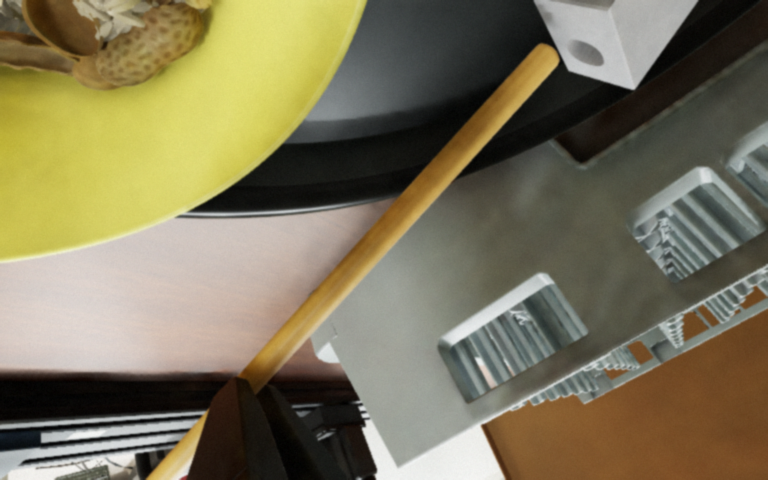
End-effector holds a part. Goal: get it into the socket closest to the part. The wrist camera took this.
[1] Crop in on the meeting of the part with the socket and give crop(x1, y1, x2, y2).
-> crop(460, 0, 660, 200)
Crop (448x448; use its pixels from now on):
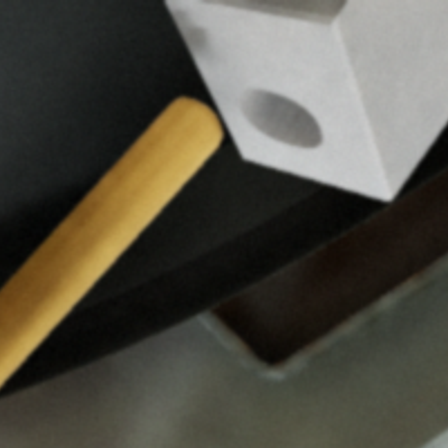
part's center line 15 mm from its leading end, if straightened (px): [125, 230]
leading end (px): [203, 115]
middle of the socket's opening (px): [279, 118]
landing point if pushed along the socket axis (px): [232, 73]
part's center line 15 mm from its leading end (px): [110, 217]
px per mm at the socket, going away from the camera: 4.0
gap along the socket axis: 5 mm

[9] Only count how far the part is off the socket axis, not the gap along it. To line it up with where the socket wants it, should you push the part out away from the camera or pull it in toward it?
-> Push out
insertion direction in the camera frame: [0.55, -0.83, -0.13]

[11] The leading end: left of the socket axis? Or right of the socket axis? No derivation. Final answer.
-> left
